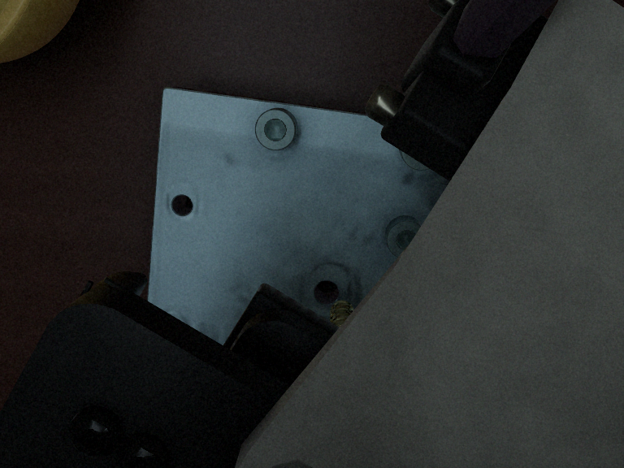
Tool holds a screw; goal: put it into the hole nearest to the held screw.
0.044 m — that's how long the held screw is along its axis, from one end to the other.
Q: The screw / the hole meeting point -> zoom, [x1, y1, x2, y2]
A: [300, 260, 400, 360]
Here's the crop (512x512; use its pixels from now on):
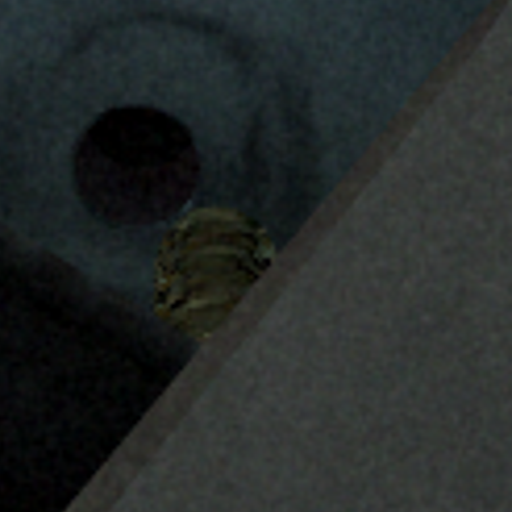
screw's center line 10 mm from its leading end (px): (219, 310)
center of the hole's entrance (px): (137, 168)
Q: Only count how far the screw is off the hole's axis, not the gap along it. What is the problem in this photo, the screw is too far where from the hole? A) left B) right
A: B
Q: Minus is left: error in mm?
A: 5.7 mm
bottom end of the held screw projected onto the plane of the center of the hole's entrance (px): (221, 233)
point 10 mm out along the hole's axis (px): (132, 220)
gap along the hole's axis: 4.0 mm
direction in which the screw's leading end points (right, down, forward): [0.06, -0.23, 0.97]
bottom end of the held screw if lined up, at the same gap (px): (135, 188)
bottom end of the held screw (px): (221, 254)
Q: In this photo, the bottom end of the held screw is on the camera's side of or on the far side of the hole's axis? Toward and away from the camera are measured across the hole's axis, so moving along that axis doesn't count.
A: far side
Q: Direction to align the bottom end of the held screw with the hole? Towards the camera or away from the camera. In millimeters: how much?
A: towards, 4.1 mm
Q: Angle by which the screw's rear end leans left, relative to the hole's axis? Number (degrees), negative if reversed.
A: 0
